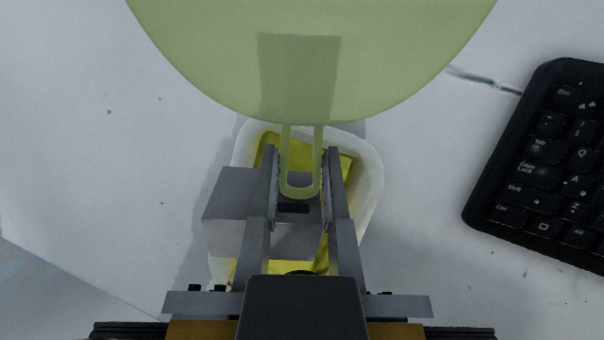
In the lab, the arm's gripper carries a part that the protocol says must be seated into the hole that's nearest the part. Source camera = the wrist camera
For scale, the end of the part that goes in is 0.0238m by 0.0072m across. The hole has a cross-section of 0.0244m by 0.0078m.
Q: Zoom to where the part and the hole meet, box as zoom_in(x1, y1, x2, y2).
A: zoom_in(210, 40, 400, 230)
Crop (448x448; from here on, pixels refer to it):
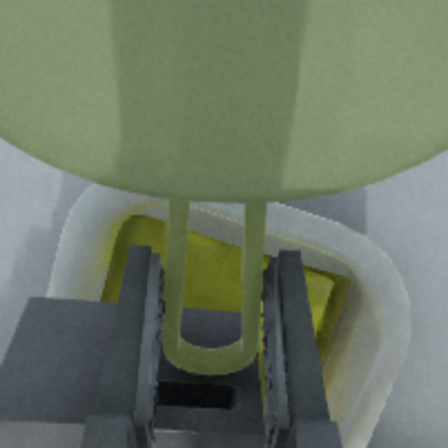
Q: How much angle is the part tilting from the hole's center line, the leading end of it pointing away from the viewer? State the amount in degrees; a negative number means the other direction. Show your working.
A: If it were straight, the part would be seen about 45° from end-on
It's seen about 39° from end-on
Its back end leans 45 - 39 = 6° toward the viewer, so its leading end points away from the viewer
Answer: 6
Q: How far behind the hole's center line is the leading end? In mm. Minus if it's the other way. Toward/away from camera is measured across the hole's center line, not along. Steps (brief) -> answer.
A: Leading end at (209, 367), hole at (187, 394)
Gap along the axis ≈ 1.8 mm
Pushed straight in, it lands at (208, 372)
Its miss has a component of 25.1 px away from the viewer
Scale that way ≈ 2.91 px/mm
Offset = 25.1 / 2.91 = 8.6 mm
Answer: 8.6
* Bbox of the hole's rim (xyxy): [135, 379, 236, 410]
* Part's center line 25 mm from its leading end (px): (212, 297)
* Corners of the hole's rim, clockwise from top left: (138, 379), (235, 386), (236, 410), (135, 403)
